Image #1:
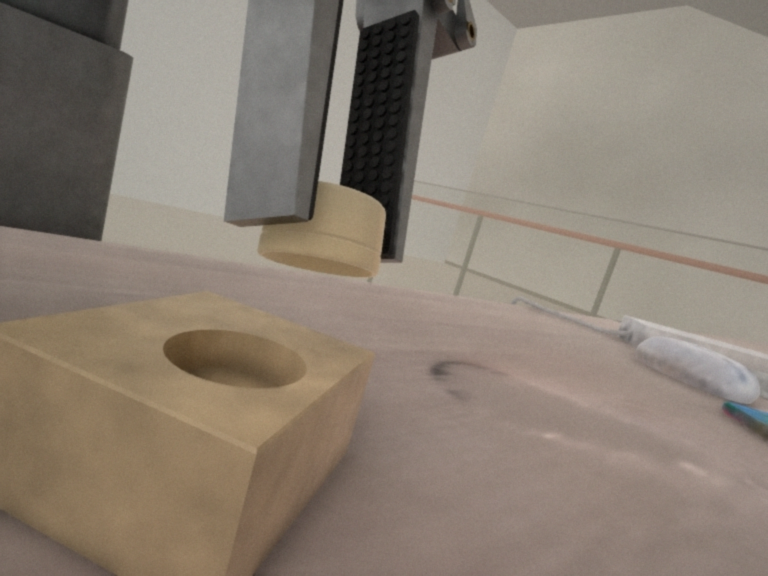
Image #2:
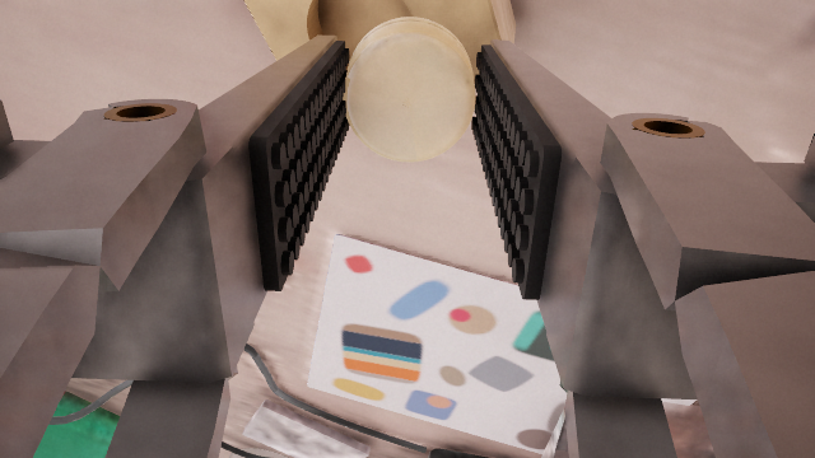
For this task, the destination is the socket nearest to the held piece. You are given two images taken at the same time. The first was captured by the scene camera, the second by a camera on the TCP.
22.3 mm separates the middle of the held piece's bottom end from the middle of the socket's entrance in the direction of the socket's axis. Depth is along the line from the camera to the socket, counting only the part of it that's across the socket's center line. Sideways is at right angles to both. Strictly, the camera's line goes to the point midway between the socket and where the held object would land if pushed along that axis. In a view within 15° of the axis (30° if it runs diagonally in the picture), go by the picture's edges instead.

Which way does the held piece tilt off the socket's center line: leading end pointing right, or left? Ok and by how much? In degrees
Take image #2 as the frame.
Left, 3 degrees

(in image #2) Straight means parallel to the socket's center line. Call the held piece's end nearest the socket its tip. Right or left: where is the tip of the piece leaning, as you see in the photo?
left

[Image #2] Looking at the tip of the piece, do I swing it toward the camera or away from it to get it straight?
Toward

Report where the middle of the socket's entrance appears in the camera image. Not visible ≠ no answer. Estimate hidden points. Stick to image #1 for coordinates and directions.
(238, 355)

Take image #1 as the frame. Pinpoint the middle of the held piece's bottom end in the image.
(318, 265)

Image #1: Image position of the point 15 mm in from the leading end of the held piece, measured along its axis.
(329, 207)

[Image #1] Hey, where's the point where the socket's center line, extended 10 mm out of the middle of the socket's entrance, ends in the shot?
(249, 313)

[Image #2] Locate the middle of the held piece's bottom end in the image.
(410, 81)

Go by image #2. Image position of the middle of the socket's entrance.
(361, 34)

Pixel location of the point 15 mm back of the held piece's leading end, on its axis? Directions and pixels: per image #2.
(409, 100)

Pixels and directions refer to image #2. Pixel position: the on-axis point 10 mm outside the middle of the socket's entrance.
(352, 51)

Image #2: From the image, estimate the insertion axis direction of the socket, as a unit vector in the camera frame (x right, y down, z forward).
[0.18, -0.68, 0.71]

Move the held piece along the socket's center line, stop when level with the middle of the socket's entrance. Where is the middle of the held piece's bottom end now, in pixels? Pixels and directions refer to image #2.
(424, 40)

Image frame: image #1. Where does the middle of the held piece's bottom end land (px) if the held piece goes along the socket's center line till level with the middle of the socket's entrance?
(296, 348)

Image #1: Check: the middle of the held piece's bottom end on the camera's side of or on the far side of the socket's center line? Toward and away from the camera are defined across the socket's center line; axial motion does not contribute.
Far side

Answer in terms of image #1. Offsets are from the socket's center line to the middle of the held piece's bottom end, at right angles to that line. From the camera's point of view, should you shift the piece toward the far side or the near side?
The near side

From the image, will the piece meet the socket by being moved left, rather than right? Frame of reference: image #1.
Yes
